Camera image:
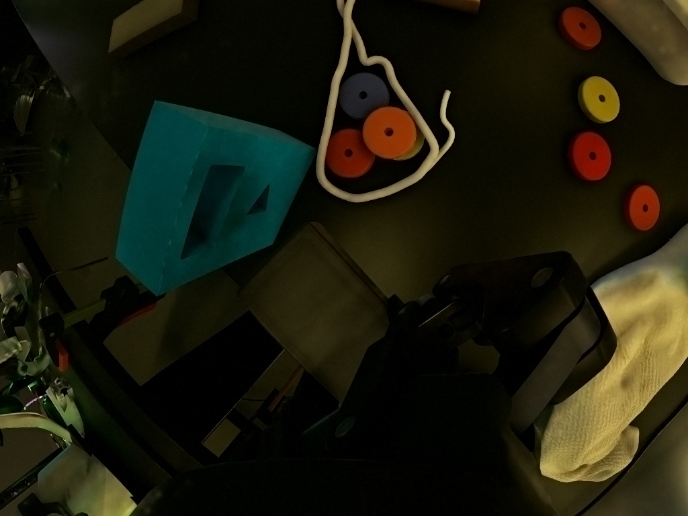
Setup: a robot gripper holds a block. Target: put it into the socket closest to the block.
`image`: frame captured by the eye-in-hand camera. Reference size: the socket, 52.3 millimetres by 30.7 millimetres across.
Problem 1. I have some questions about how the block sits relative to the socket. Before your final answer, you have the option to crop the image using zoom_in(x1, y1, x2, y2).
zoom_in(100, 60, 490, 450)
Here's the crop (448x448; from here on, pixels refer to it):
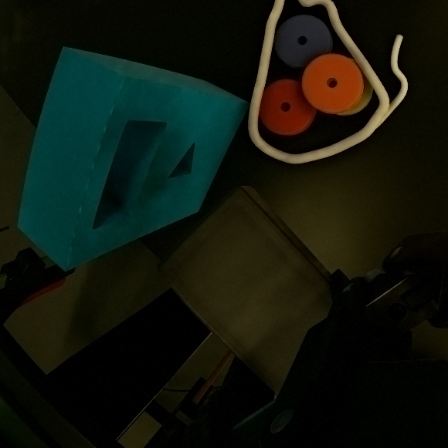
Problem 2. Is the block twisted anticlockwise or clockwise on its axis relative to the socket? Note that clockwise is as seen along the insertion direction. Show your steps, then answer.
Across its leading end, its midline runs from [165, 259] to [244, 183]
Matched to the socket, that would run from [170, 256] to [240, 184]
So it's rolled about 13° clockwise
Answer: clockwise
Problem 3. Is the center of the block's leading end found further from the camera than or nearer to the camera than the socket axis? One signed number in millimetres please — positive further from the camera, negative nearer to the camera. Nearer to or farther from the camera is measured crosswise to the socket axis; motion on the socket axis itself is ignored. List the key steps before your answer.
Leading end at [203, 223], socket at [129, 174]
Gap along the axis ≈ 40.1 mm
Pushed straight in, it lands at [135, 178]
Its miss has a component of 7.7 px further from the camera
Scale that way ≈ 1.06 px/mm
Offset = 7.7 / 1.06 = 7.3 mm
Answer: +7.3
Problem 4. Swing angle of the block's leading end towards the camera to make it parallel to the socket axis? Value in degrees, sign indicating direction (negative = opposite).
-9
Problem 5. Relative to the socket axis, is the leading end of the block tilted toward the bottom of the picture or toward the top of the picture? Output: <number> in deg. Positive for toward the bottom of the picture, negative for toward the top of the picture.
-16
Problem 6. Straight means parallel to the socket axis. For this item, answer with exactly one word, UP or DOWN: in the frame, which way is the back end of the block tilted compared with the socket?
DOWN
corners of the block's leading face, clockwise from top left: [152, 266], [237, 183], [250, 184], [176, 254]
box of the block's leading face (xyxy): [152, 183, 250, 266]
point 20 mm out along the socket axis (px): [162, 195]
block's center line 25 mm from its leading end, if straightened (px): [251, 253]
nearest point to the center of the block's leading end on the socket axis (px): [199, 219]
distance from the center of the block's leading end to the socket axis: 7.3 mm
